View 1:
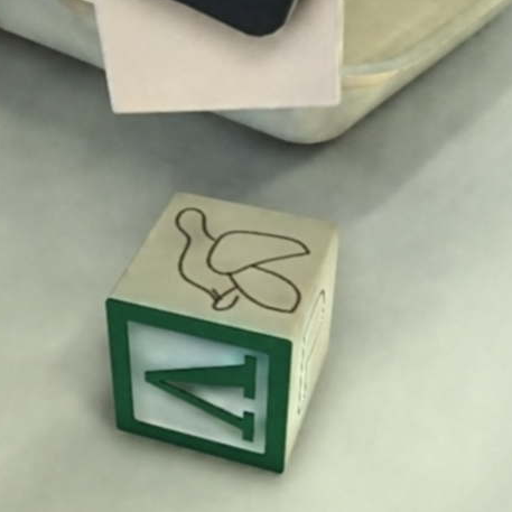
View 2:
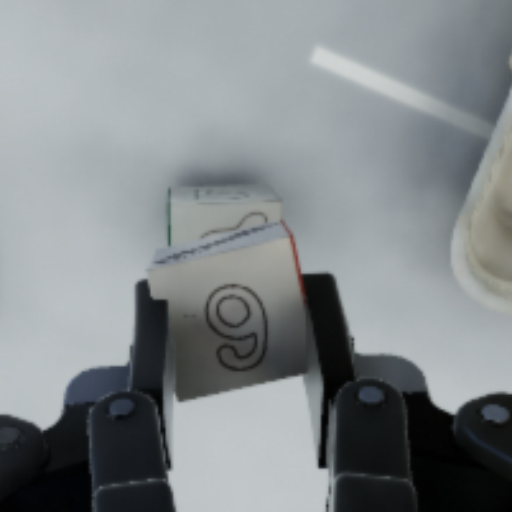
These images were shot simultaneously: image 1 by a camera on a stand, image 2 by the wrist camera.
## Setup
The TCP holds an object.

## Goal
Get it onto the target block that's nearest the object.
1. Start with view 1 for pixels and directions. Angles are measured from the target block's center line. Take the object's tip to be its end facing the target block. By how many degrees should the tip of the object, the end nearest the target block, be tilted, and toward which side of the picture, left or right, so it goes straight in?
6° to the left
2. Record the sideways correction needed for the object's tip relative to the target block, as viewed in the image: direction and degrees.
Left, 6°
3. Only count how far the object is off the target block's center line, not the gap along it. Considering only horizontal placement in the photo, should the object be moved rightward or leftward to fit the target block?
It should be moved leftward.
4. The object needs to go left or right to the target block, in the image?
Left
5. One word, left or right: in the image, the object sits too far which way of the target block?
right
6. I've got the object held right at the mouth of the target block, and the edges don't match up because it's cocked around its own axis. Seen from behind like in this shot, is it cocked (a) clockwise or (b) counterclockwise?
b
